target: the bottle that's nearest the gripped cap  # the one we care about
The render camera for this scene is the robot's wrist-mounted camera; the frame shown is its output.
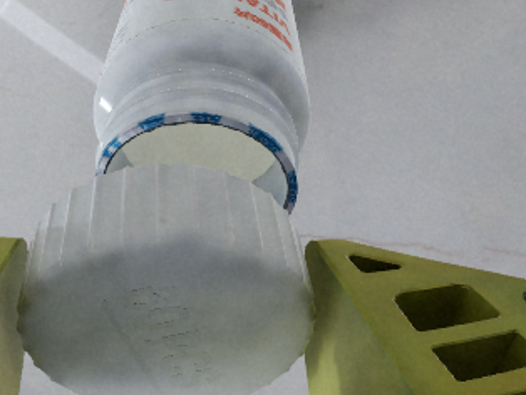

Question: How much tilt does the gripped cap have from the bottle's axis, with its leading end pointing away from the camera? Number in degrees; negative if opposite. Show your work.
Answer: Leading end at [165, 266]
10 mm back along its center line: [166, 315]
If it were straight, that would be at [158, 318]
The difference has a component of 3.2 px nearer to the camera
At about 3.78 px/mm, that's 3.2 / 3.78 = 0.8 mm
Its tail end leans asin(0.8 / 10) = 5° that way, so its leading end points further from the camera
=> 5
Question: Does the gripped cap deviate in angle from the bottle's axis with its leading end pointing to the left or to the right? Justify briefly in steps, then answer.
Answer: Leading end at [165, 266]
10 mm back along its center line: [166, 315]
If it were straight, that would be at [158, 318]
The difference has a component of 7.6 px to the right
At about 6.99 px/mm, that's 7.6 / 6.99 = 1.1 mm
Its tail end leans asin(1.1 / 10) = 6° that way, so its leading end points to the left
=> left
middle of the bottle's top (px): [195, 195]
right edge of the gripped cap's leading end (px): [298, 266]
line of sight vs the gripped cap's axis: 46°
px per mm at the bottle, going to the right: 5.8
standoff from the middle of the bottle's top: 16.0 mm
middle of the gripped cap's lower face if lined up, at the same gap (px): [189, 266]
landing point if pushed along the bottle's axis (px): [174, 196]
